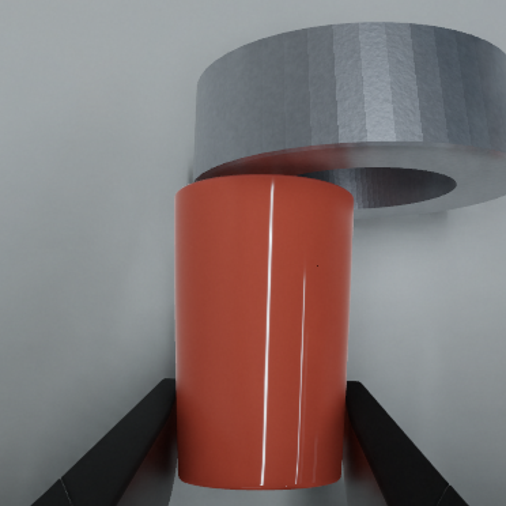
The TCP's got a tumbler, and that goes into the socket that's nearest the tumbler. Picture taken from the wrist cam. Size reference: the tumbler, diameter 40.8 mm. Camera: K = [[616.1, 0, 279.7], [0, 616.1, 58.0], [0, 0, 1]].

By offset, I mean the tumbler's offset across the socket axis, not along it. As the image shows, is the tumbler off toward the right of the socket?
No
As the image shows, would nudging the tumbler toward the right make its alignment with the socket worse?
No
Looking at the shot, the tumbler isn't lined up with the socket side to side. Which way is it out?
Left
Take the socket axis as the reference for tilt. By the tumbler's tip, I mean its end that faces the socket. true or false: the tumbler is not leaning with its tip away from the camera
false
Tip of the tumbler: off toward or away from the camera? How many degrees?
Away, 3.7°
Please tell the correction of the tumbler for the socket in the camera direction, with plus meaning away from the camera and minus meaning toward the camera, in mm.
+5.7 mm
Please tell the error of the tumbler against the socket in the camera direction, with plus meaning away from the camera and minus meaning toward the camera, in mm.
-5.7 mm
